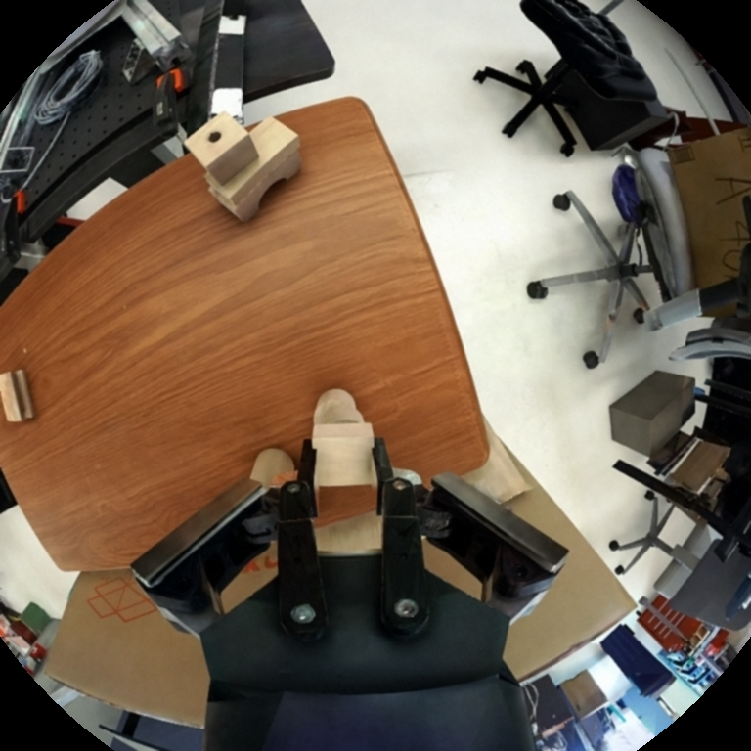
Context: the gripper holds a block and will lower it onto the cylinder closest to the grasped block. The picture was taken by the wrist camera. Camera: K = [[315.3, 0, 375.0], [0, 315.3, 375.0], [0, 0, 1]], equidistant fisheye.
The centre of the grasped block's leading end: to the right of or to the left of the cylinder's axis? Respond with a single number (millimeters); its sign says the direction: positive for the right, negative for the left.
0

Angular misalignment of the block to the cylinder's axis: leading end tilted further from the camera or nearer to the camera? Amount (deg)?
Nearer, 9°

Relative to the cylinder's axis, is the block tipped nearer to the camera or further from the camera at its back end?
Further

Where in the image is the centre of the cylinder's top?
(343, 442)

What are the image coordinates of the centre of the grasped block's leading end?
(343, 447)

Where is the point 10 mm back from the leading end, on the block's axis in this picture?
(343, 457)

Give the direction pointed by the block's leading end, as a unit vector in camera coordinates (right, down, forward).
[-0.11, -0.31, 0.94]

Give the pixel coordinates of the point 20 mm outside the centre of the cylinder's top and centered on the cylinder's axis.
(343, 457)

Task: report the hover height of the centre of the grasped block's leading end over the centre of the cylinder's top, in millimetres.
8 mm

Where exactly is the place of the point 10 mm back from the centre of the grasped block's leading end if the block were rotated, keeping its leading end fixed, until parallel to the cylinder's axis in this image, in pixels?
(344, 455)
